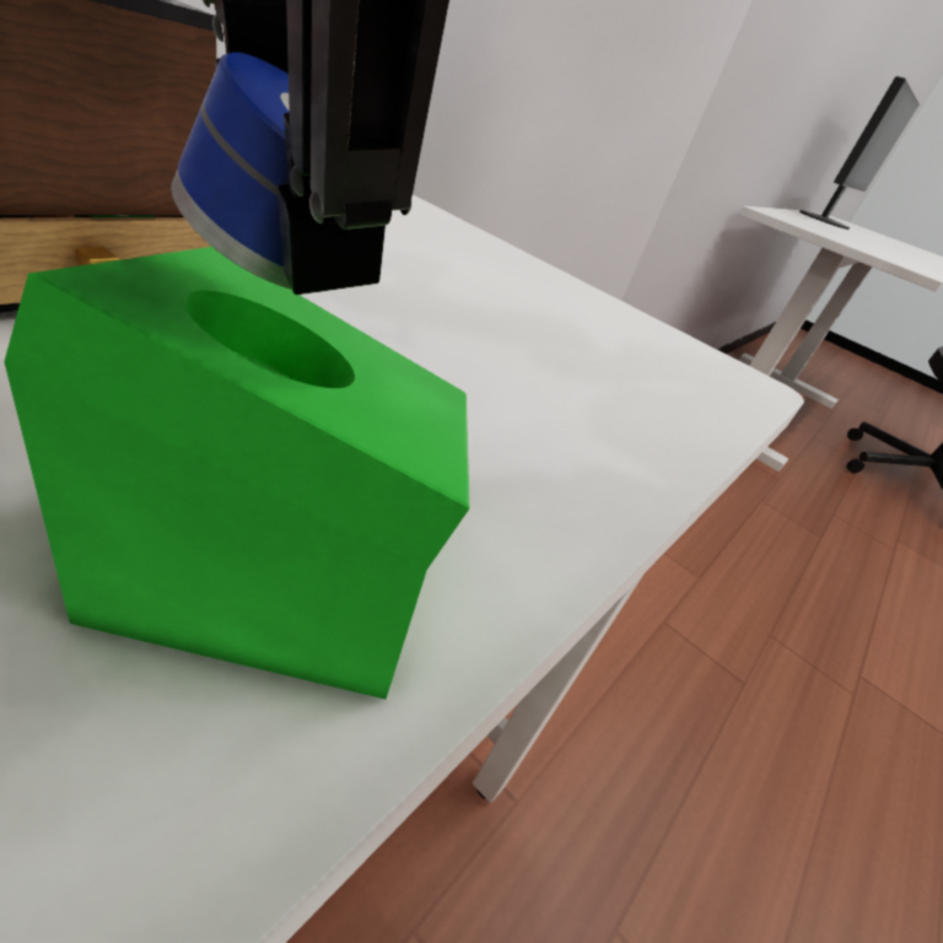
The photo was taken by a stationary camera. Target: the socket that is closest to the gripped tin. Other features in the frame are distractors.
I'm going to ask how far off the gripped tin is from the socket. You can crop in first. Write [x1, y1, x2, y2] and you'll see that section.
[0, 0, 540, 540]
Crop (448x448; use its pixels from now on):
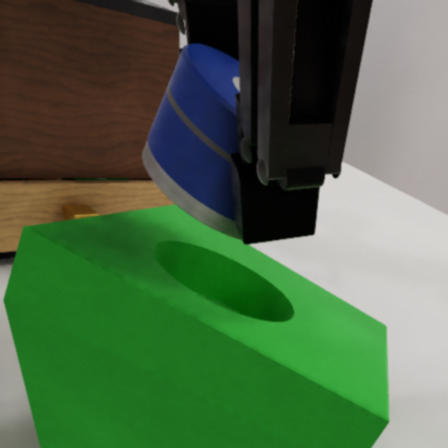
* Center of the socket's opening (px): [228, 280]
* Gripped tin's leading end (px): [216, 193]
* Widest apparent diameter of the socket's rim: 156 px
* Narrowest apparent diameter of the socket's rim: 47 px
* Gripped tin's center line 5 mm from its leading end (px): [224, 177]
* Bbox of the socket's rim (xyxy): [153, 240, 293, 321]
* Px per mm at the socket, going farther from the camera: 1.1
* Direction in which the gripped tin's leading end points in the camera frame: [-0.62, 0.59, 0.51]
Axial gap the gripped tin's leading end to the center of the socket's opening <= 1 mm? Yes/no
No
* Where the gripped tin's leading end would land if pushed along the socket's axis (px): [186, 264]
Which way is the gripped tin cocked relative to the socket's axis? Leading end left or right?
Left
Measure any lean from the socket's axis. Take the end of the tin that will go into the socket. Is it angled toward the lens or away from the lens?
Away from the lens
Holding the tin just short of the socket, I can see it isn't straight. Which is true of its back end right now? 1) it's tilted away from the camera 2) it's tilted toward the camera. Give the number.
2
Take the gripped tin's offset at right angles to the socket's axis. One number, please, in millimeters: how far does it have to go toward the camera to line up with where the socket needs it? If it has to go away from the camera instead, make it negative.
-3.8 mm
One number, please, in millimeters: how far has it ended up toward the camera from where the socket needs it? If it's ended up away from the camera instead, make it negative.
+3.8 mm
